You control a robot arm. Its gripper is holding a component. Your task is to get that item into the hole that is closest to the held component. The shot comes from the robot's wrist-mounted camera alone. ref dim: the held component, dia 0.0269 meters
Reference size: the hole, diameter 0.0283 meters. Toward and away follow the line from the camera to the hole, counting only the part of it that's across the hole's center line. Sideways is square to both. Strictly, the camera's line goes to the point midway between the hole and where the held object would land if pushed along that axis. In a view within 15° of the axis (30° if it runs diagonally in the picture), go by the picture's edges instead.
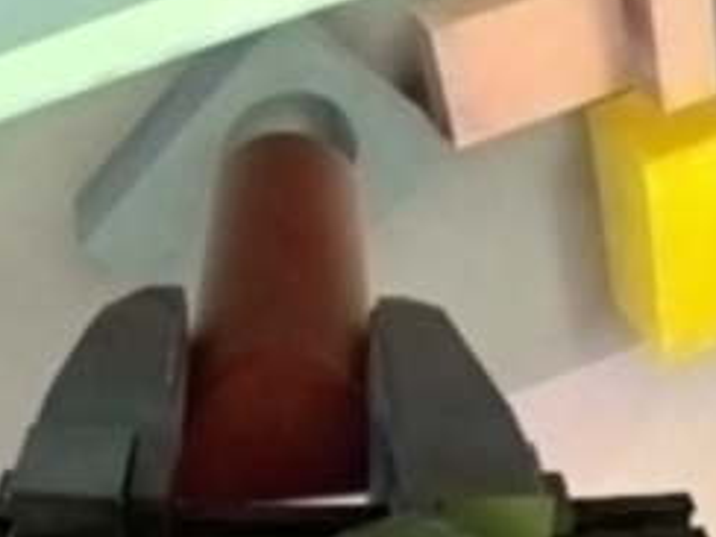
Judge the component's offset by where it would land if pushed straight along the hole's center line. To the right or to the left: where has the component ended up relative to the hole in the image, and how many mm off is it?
To the left, 4 mm
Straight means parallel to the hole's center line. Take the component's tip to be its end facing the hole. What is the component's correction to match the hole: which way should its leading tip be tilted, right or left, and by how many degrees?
Left, 12 degrees
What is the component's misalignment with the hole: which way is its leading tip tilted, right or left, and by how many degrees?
Right, 12 degrees
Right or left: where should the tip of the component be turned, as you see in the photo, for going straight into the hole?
left
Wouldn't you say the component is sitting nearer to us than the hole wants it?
Yes
